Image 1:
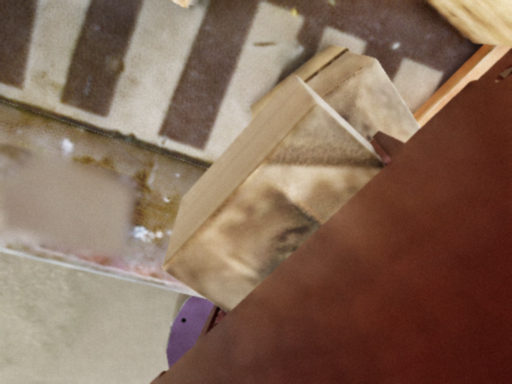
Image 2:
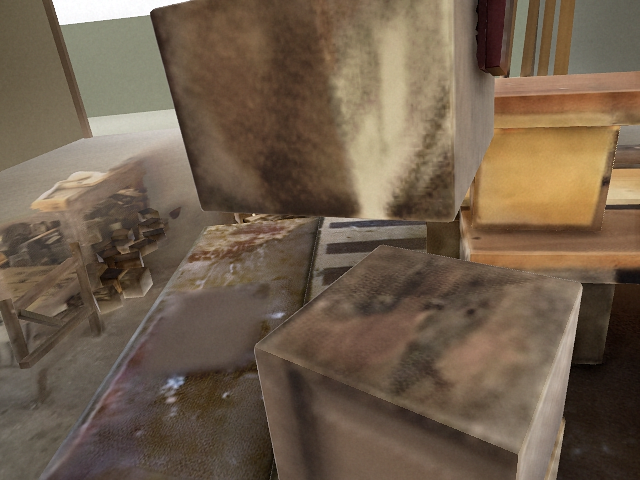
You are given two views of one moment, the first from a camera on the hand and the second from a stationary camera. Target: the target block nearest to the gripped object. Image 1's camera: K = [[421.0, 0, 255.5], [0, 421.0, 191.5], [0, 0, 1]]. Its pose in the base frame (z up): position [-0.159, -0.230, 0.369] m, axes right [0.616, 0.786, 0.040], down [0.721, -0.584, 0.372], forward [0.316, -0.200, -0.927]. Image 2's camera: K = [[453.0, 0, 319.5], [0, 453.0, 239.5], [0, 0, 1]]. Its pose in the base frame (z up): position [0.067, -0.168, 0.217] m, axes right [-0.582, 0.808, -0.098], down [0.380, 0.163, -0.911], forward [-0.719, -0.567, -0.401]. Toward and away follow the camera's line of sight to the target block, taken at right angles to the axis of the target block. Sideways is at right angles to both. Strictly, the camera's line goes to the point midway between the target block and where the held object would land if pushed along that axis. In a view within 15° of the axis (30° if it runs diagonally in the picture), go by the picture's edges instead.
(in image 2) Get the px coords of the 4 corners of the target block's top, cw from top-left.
[250, 345], [380, 242], [584, 280], [520, 455]
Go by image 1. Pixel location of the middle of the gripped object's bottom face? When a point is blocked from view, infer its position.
[300, 194]
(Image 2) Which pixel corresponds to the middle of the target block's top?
[425, 311]
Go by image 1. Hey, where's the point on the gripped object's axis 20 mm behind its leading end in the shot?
[305, 212]
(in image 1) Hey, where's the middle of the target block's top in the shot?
[356, 159]
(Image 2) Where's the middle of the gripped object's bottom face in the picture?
[361, 172]
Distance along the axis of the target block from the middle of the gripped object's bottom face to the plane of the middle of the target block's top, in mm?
40.2 mm
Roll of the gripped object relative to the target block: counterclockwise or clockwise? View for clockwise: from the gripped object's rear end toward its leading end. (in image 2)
Counterclockwise
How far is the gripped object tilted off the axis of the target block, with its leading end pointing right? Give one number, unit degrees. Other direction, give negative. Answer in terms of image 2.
2.3
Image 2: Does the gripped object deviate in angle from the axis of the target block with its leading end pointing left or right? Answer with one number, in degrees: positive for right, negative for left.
2.3
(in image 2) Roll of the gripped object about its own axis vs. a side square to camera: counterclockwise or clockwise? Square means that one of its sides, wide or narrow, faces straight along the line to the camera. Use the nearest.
Clockwise
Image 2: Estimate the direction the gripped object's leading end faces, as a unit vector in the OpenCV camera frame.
[0.14, 0.90, 0.41]
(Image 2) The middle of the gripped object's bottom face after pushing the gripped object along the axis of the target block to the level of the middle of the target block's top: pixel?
[367, 266]
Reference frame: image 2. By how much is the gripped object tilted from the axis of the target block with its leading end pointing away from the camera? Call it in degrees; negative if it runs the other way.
0.9
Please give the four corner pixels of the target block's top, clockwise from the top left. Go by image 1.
[258, 147], [376, 56], [449, 171], [339, 246]
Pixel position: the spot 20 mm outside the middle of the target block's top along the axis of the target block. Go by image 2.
[425, 258]
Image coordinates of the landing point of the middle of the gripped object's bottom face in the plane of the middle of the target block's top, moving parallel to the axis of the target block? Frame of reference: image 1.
[291, 169]
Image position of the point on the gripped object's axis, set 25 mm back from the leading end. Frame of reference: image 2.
[354, 104]
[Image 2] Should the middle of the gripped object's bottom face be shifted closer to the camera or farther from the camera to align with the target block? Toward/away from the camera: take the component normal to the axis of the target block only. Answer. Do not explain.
Closer
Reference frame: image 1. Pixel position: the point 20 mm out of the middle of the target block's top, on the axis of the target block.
[365, 170]
